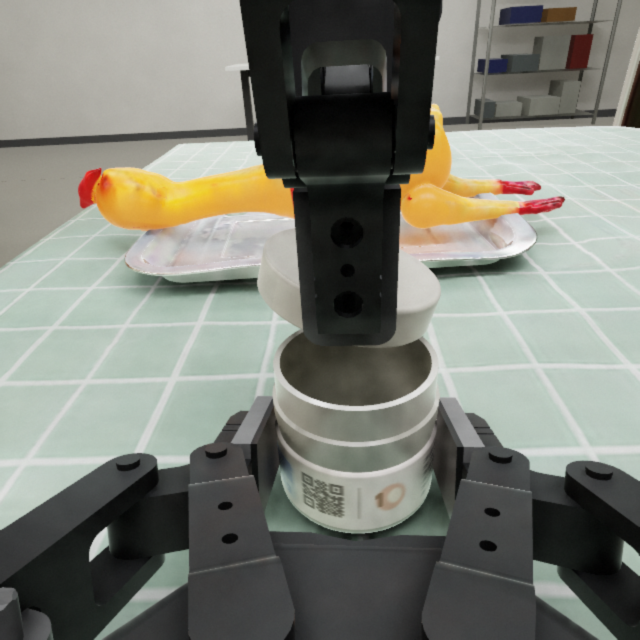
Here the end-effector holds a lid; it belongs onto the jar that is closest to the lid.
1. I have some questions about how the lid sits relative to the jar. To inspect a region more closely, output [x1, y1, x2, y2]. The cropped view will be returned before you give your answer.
[220, 170, 520, 470]
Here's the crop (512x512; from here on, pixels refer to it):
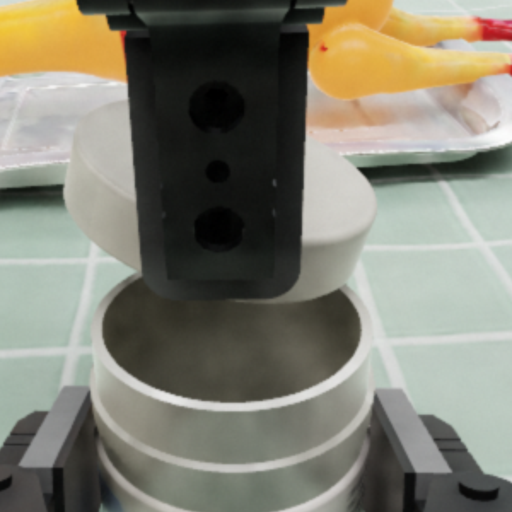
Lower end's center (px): (212, 216)
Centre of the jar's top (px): (229, 319)
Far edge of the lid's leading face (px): (212, 156)
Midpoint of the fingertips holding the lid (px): (221, 177)
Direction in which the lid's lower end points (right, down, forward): [-0.22, 0.84, 0.50]
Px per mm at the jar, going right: 6.1
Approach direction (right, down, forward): [0.04, 0.87, 0.49]
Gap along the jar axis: 9.8 mm
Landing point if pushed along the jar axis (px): (213, 264)
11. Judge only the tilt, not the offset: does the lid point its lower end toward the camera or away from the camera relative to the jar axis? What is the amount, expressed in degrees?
Away, 1 deg
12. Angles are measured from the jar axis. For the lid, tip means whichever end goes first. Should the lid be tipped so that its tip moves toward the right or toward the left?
Its tip should move toward the right.
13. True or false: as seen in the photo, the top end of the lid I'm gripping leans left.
False
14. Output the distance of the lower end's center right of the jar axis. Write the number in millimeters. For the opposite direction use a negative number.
-2.8
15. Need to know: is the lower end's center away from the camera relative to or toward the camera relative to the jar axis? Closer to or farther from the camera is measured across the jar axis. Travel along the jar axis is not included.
Away
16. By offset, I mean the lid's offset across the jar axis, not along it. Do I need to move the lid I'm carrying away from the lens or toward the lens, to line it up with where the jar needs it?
I need to move it toward the lens.
